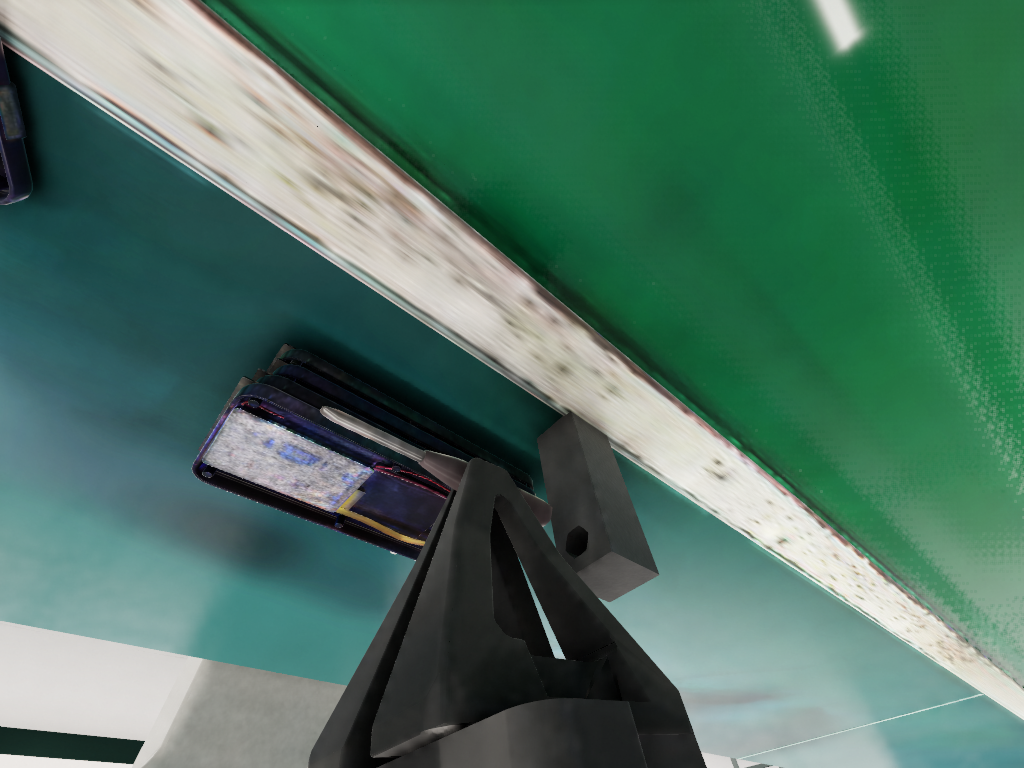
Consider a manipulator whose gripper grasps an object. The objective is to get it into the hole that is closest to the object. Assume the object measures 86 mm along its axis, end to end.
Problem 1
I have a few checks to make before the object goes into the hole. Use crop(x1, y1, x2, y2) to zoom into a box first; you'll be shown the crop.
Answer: crop(500, 490, 600, 590)
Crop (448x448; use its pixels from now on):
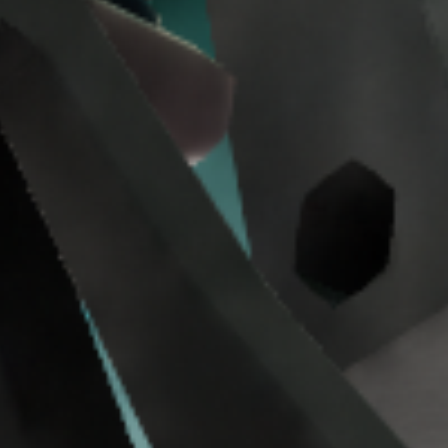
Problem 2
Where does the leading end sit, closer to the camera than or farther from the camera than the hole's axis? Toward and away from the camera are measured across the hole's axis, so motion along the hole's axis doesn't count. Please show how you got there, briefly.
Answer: Leading end at (205, 117), hole at (343, 231)
Gap along the axis ≈ 12.5 mm
Pushed straight in, it lands at (310, 169)
Its miss has a component of 54.0 px farther from the camera
Scale that way ≈ 8.47 px/mm
Offset = 54.0 / 8.47 = 6.4 mm
Answer: farther
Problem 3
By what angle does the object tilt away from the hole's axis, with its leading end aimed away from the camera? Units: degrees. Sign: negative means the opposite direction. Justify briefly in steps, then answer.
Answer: If it were straight, the object would be seen about 51° from end-on
It's seen about 52° from end-on
Its rear end leans 52 - 51 = 1° farther from the camera, so its leading end points closer to the camera
Answer: -1
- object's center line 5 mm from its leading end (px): (161, 95)
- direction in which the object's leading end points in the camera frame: [0.76, 0.49, 0.43]
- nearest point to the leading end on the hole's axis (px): (235, 179)
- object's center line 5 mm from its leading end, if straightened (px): (161, 95)
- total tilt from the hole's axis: 1°
